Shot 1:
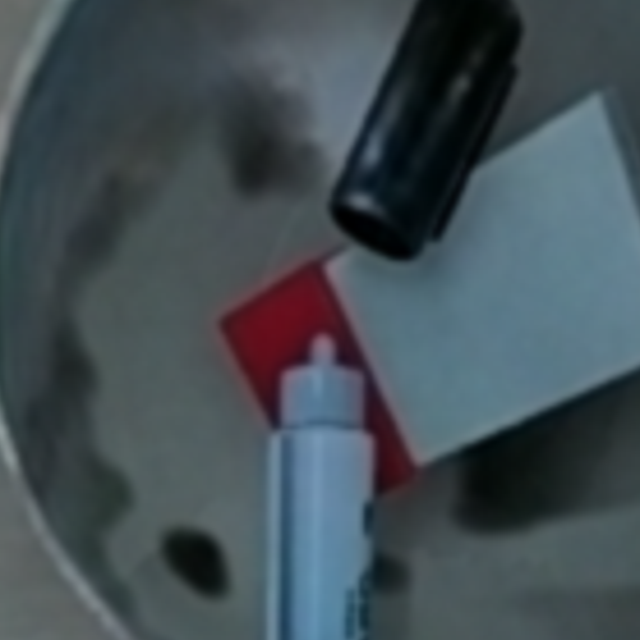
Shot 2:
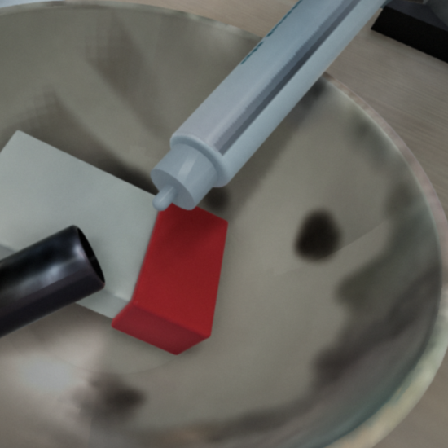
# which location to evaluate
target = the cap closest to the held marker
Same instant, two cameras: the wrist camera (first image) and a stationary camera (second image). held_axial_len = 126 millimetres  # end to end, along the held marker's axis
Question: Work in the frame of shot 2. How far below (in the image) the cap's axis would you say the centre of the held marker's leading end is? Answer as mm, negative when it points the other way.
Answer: -2.8

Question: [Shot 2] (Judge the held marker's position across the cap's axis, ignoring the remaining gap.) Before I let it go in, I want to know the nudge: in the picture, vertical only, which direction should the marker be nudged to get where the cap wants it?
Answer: Down

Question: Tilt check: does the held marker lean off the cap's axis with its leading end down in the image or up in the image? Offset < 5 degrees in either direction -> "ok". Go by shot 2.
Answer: down

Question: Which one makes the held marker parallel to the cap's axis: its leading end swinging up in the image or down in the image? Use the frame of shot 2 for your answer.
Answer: up

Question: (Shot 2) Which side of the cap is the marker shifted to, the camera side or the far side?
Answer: The camera side, 4.1 mm.

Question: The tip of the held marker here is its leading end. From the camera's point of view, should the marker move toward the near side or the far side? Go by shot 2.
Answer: Toward the far side.

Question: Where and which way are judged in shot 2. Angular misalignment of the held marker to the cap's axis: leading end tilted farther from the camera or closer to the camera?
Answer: closer

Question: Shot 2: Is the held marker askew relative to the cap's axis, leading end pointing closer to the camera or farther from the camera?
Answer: closer
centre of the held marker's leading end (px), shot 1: (323, 335)
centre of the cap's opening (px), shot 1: (372, 235)
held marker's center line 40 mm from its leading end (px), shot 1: (319, 625)
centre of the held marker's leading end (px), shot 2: (155, 208)
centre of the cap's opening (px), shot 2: (91, 255)
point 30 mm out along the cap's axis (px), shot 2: (221, 191)
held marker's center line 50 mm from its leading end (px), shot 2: (299, 48)
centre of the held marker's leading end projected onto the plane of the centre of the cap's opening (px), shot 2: (82, 243)
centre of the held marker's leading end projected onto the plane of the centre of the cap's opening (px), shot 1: (374, 222)

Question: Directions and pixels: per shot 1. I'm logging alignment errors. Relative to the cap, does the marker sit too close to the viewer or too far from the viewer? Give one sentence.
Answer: It sits too close to the viewer.
